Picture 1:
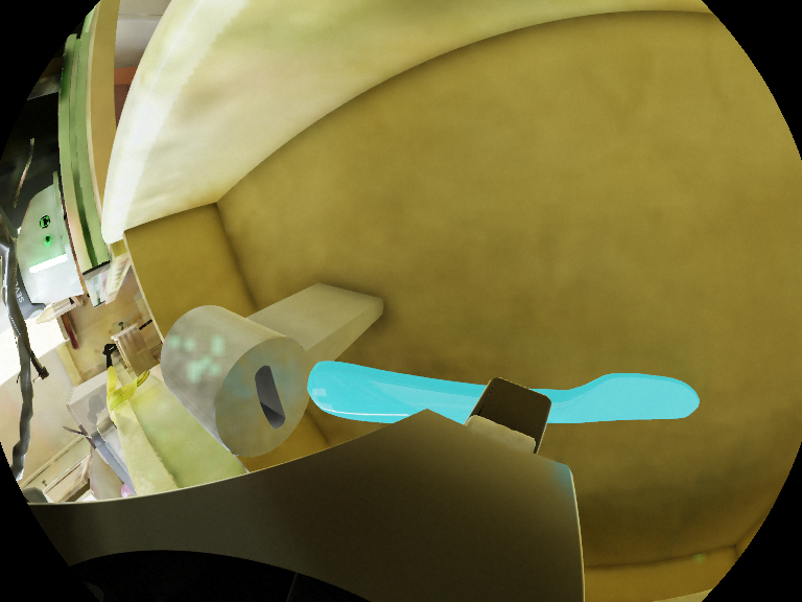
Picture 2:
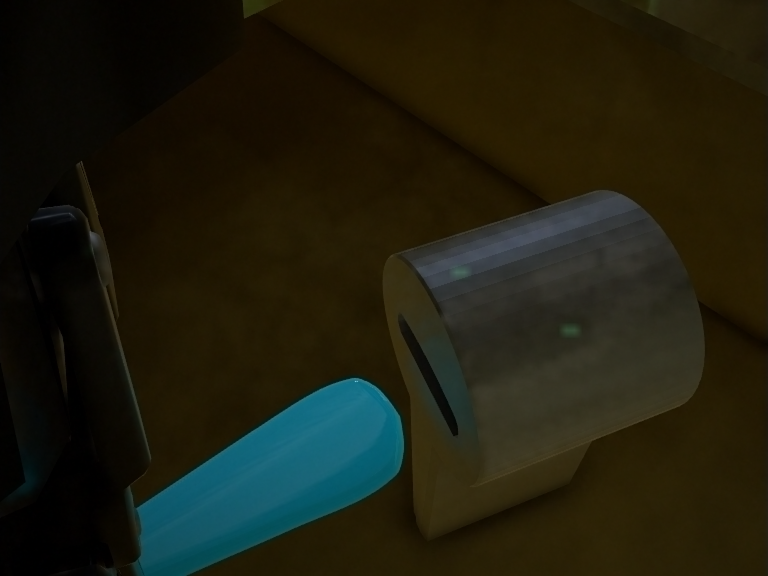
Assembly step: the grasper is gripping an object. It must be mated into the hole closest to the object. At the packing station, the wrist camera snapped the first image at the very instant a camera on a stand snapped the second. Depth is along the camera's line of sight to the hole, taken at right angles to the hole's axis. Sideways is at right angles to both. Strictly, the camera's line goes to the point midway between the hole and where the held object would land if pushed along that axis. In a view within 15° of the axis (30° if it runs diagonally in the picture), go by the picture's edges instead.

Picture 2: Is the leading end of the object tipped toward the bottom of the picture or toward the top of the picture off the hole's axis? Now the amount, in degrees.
Up, 9 degrees

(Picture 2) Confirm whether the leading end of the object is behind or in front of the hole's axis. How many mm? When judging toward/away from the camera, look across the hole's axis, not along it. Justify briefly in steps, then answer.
Picture 2: leading end at [395, 411], hole at [426, 370]
Picture 1: leading end at [309, 386], hole at [270, 400]
Let g be the gap along the axis, d the offset away from picture 2's camera, and s the offset downward in picture 2
s ≈ 5.5 mm
In picture 2 it looks 8.8 mm out along the axis: 0.97 g + 0.24 d = 8.8
In picture 1 it looks -12.2 mm across the axis (down is positive): -0.54 d - 0.84 s = -12.2
Solving: g = 5.6 mm, d = 14.0 mm
Final answer: Behind, 14.0 mm

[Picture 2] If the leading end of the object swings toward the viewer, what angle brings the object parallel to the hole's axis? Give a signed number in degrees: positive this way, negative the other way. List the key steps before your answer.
If it were straight, the object would be seen about 79° from end-on
It's seen about 96° from end-on
Its back end leans 96 - 79 = 17° away from the viewer, so its leading end points toward the viewer
Final answer: -17

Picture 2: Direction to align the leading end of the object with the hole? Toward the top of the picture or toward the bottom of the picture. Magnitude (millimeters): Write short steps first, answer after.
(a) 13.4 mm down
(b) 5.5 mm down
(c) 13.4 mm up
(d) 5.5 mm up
Leading end at [395, 411], hole at [426, 370]
Gap along the axis ≈ 5.7 mm
Pushed straight in, it lands at [421, 402]
Its miss has a component of 27.7 px toward the bottom of the picture
Scale that way ≈ 5.03 px/mm
Offset = 27.7 / 5.03 = 5.5 mm
Final answer: d
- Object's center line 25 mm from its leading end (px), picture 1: [376, 397]
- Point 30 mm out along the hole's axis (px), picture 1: [339, 439]
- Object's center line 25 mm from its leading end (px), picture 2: [290, 467]
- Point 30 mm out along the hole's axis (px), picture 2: [276, 423]
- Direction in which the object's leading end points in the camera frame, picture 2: [0.88, -0.48, -0.04]
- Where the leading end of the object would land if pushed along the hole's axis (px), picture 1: [298, 381]

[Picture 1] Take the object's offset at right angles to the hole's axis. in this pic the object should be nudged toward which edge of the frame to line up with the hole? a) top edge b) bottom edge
b
